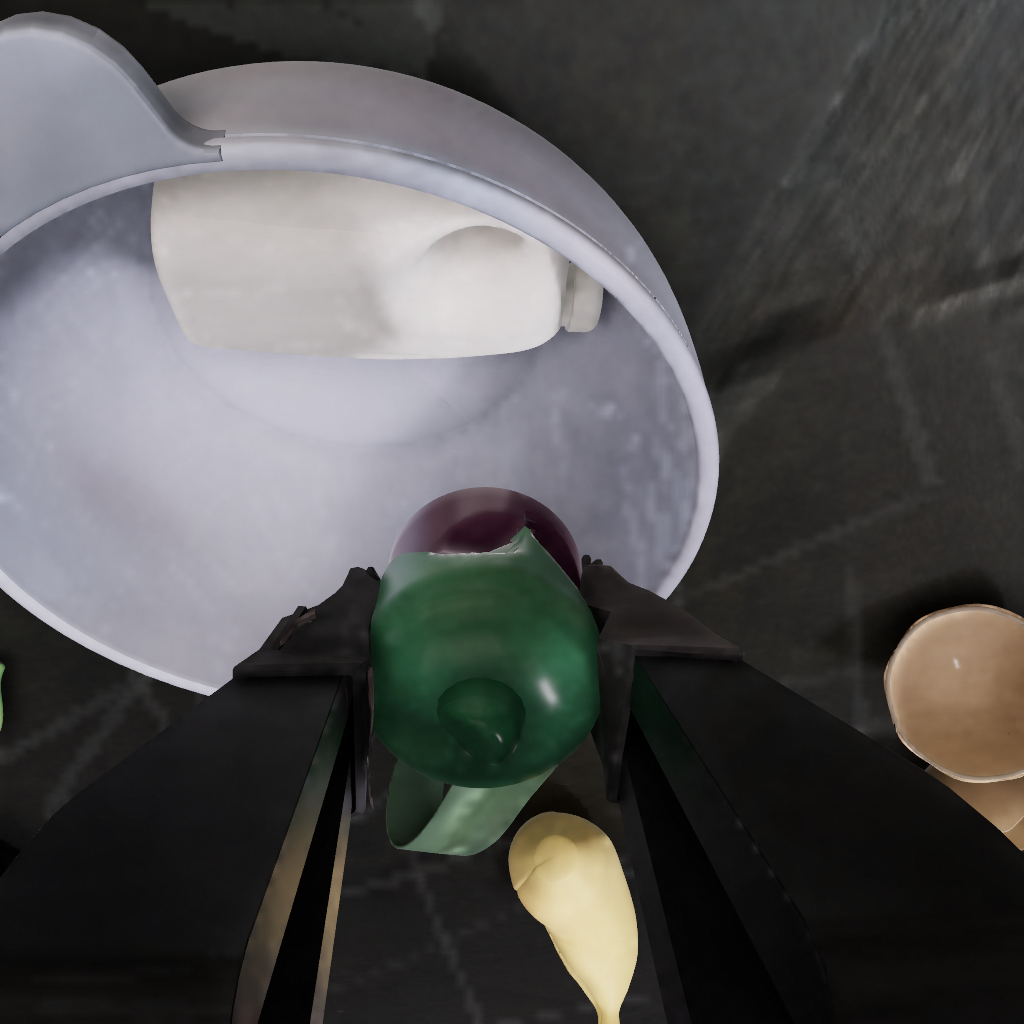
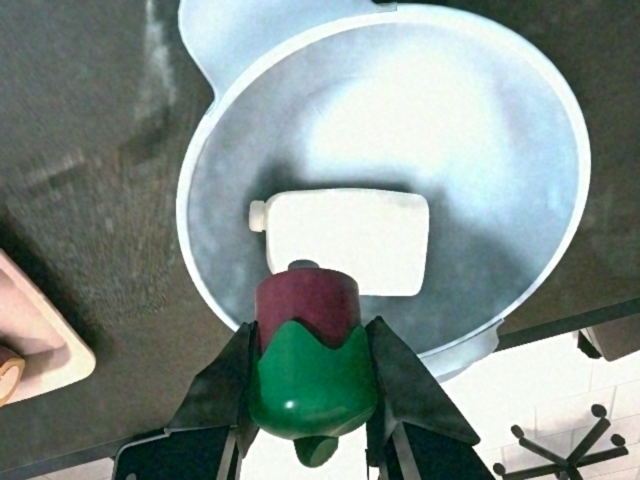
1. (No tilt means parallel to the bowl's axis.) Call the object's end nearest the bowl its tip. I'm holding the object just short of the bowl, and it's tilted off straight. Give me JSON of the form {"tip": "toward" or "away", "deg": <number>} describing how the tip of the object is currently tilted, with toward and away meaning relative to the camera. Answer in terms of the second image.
{"tip": "toward", "deg": 23}
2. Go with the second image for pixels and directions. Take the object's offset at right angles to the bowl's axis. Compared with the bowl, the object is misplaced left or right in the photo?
Left
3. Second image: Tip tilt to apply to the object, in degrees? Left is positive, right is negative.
+5°
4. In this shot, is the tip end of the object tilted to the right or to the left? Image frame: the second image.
It's tilted to the right.
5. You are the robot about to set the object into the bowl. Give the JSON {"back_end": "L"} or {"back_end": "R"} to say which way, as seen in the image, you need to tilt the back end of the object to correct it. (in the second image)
{"back_end": "R"}
